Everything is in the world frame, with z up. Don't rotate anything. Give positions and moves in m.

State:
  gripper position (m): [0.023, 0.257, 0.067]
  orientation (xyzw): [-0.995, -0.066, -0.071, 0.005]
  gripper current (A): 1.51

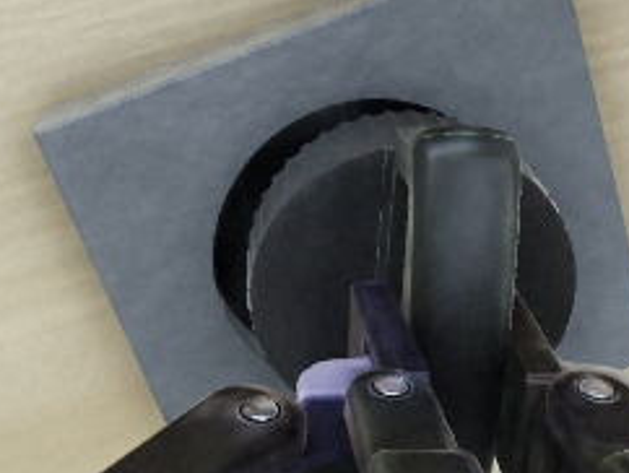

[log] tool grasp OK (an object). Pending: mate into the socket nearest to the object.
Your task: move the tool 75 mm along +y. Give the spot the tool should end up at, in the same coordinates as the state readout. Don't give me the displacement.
[0.023, 0.332, 0.067]
